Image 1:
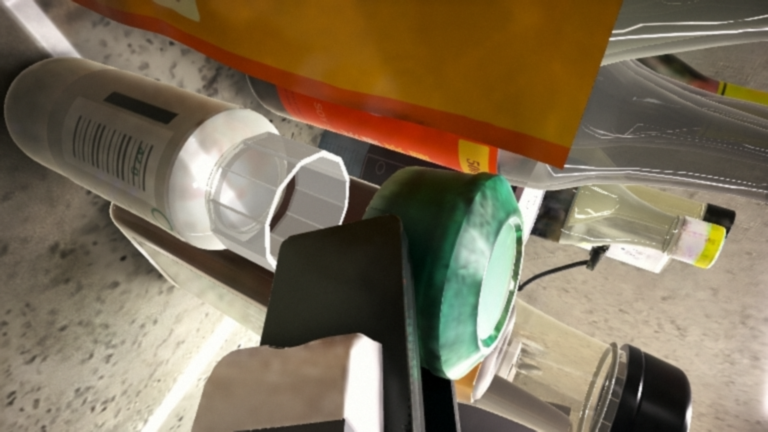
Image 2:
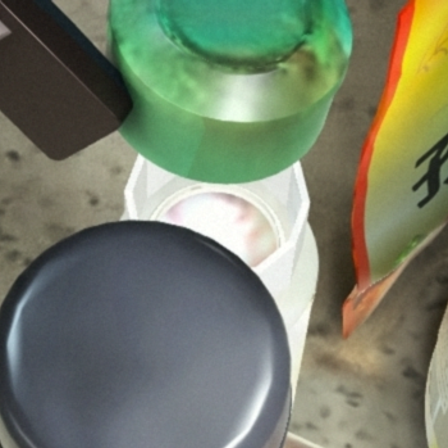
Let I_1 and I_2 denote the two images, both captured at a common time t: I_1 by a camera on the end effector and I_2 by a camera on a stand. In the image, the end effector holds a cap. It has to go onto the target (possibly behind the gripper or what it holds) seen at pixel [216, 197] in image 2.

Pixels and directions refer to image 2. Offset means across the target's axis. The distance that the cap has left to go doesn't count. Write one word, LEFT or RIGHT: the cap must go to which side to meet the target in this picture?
RIGHT
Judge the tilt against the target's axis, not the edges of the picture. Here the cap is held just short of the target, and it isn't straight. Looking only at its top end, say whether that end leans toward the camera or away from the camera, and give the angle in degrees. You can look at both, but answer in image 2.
Away from the camera, 8°
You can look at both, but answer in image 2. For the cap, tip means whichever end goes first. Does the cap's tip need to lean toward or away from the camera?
It needs to lean away from the camera.
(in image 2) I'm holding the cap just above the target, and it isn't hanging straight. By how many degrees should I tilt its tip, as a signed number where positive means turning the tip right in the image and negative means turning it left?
7°
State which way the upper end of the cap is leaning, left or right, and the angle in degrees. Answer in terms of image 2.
Right, 7 degrees
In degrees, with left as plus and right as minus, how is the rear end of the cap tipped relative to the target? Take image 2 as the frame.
-7°
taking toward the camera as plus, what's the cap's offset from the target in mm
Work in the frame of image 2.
-6.2 mm
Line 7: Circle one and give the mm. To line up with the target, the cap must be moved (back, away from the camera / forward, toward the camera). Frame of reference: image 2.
Forward, toward the camera, 6.2 mm
